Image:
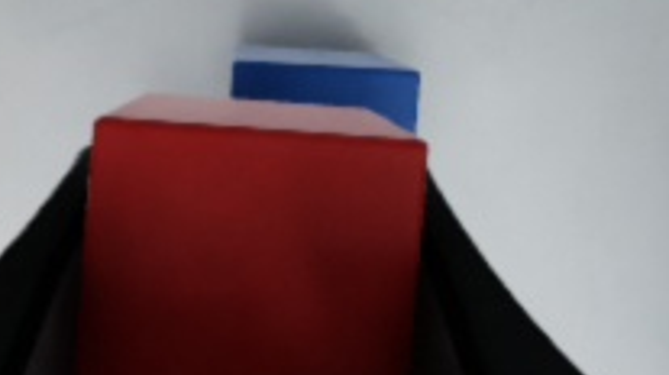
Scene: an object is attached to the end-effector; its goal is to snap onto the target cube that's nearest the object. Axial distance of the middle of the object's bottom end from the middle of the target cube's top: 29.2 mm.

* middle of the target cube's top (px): [322, 159]
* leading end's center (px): [250, 207]
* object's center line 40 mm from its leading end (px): [251, 270]
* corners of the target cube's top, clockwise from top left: [232, 60], [422, 70], [407, 252], [221, 248]
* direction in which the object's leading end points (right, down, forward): [-0.09, -0.04, 0.99]
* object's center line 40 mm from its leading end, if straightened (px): [255, 289]
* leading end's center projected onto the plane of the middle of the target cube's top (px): [248, 171]
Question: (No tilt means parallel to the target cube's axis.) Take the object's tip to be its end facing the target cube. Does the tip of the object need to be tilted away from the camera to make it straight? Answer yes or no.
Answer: no
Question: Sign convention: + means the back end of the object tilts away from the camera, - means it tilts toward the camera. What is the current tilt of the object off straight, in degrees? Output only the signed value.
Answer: -4.3
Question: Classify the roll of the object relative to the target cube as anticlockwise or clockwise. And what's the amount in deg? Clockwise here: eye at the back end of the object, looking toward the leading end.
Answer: clockwise, 1.5°
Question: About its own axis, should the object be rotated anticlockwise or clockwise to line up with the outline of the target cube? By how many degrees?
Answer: anticlockwise, 1.5°
